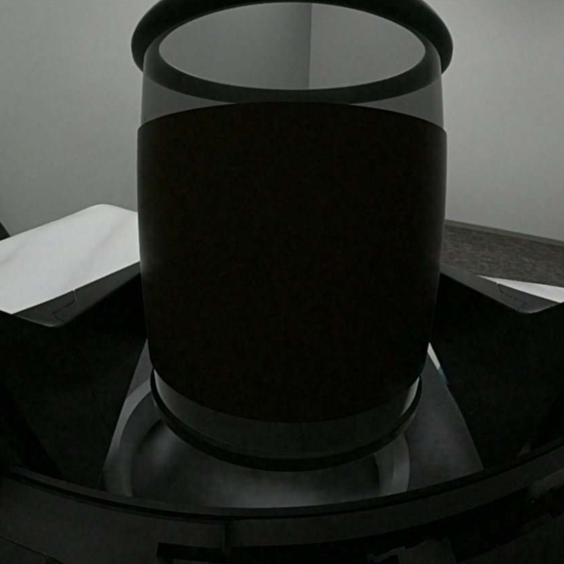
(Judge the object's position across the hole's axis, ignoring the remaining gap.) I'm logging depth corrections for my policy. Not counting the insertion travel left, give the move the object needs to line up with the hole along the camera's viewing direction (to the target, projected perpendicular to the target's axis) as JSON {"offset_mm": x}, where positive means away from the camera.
{"offset_mm": -15}
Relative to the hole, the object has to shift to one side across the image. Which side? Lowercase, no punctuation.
left
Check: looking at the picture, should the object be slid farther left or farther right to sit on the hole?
Farther left
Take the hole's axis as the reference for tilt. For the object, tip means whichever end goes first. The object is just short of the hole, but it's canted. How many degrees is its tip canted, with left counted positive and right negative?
-2°
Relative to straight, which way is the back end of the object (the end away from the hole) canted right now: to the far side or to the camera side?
Far side
